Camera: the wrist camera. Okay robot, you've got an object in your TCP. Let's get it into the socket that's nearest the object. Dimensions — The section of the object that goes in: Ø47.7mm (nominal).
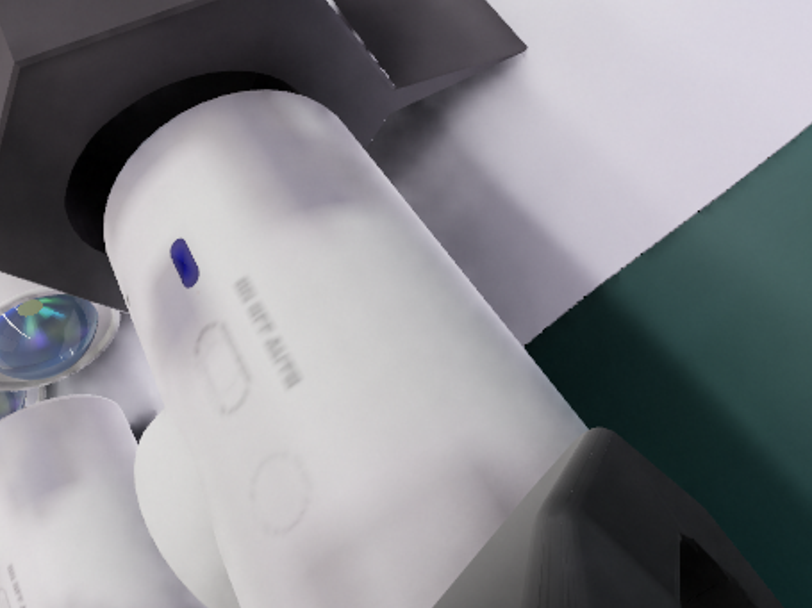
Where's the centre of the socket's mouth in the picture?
[195, 176]

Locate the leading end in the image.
[233, 204]

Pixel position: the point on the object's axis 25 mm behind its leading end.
[288, 301]

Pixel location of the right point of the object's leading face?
[350, 141]

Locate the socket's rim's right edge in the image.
[313, 116]

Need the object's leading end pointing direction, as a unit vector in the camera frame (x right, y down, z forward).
[-0.37, -0.68, 0.64]

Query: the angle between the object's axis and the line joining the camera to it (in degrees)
44.7°

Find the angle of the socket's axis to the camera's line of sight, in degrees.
52.5°

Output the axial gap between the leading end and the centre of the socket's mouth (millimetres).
9.5 mm

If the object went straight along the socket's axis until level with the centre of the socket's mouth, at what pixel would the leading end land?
[213, 166]

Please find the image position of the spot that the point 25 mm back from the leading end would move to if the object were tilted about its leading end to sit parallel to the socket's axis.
[292, 316]

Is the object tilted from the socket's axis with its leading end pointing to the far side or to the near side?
far side

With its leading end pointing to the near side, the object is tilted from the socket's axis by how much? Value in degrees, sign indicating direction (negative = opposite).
-10.8

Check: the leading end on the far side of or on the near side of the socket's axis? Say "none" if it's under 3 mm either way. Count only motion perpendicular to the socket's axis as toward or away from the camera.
none
